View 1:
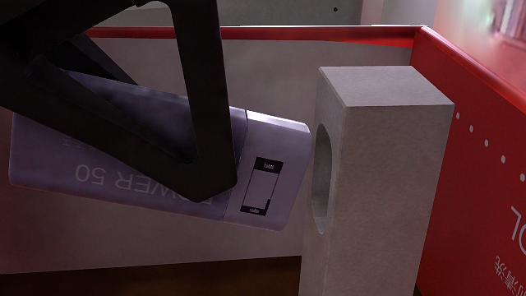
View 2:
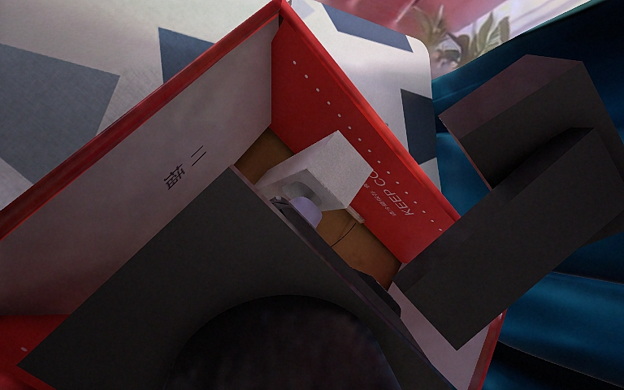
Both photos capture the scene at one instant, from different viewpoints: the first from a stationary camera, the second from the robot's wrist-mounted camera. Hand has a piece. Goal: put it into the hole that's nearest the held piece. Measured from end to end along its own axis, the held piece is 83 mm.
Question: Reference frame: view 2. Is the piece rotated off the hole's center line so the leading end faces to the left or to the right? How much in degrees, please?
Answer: 2° left
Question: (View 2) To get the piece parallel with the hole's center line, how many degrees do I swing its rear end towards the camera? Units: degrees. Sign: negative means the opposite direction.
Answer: -14
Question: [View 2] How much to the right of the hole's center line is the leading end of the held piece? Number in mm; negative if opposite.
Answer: 6
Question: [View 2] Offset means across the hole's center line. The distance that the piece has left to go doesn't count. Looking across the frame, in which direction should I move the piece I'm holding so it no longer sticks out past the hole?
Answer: To the left.
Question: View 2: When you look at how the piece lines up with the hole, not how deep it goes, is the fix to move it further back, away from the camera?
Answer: Yes
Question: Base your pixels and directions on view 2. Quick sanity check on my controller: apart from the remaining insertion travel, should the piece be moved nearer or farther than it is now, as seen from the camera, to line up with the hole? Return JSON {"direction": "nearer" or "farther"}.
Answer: {"direction": "farther"}
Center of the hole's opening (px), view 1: (320, 179)
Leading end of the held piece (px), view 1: (293, 178)
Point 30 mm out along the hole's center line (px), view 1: (231, 182)
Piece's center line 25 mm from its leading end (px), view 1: (217, 163)
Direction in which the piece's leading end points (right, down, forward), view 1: [0.96, 0.20, 0.21]
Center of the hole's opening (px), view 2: (301, 195)
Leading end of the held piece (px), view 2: (299, 212)
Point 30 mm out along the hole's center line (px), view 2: (273, 230)
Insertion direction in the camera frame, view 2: [0.56, -0.73, 0.39]
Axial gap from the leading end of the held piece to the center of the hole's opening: 11 mm
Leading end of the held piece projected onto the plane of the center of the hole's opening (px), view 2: (308, 200)
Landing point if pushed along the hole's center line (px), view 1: (325, 177)
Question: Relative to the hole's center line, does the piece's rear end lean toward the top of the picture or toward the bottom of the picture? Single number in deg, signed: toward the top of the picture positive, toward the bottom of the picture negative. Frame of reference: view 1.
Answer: 13
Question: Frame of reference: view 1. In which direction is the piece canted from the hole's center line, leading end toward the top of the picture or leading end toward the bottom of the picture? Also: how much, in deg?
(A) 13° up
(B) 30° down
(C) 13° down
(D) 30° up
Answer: C
